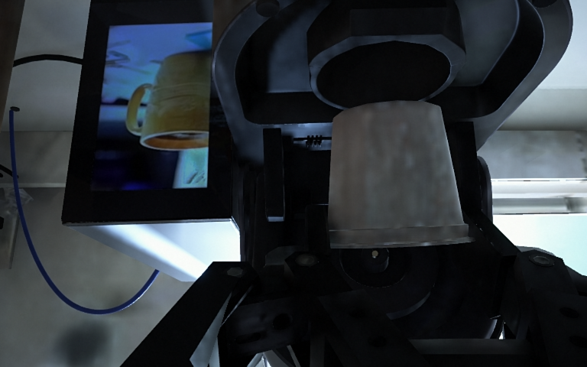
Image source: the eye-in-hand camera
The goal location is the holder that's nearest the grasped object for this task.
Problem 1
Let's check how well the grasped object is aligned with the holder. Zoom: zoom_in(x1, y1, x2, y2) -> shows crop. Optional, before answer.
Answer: zoom_in(280, 0, 580, 300)
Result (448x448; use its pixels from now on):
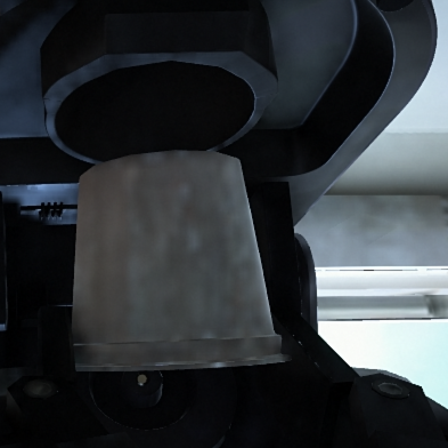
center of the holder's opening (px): [152, 117]
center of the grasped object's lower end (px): [159, 170]
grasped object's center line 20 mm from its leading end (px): [164, 256]
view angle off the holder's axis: 60 degrees
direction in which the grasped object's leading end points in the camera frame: [-0.05, -0.99, 0.09]
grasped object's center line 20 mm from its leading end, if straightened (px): [167, 251]
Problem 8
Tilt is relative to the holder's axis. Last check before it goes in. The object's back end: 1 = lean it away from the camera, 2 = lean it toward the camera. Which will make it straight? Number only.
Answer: 2
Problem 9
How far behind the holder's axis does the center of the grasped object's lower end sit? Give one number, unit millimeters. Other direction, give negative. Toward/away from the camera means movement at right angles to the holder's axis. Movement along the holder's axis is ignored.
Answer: 0.9
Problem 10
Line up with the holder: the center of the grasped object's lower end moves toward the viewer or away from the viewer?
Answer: toward
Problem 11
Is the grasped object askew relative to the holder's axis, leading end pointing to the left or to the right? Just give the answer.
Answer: right
